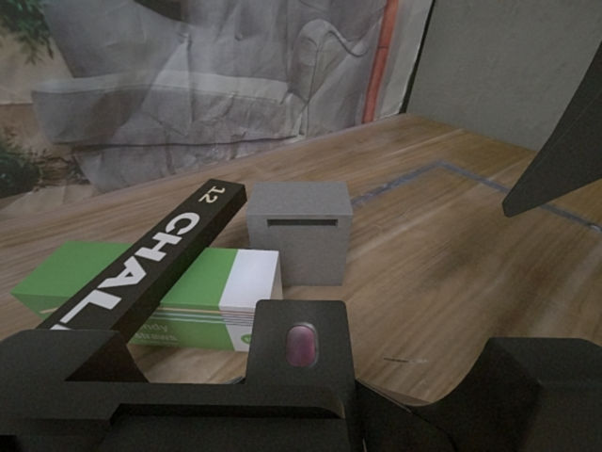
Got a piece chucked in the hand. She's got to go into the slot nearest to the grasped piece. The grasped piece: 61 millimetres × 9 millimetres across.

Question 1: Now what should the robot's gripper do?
Swing the piece's back end 3.3° toward the camera, pivoting on its leading end. Move the piece 9.4 mm toward the camera. Then slide it straight in.

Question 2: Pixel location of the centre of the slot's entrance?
(302, 224)

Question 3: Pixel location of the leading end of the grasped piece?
(300, 302)

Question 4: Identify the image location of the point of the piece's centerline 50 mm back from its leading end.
(299, 384)

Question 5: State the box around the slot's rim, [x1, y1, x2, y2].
[266, 219, 338, 228]

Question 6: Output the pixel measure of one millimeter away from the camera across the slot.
0.9

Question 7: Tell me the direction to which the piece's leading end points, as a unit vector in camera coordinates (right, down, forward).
[0.01, -0.69, 0.72]

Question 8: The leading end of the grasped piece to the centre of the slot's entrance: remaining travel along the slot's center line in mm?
74.5 mm

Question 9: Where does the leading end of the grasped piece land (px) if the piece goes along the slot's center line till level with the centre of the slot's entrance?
(302, 231)

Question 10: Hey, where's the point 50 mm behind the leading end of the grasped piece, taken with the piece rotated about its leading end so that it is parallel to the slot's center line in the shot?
(299, 383)

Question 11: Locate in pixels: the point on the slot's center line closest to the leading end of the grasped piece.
(301, 295)
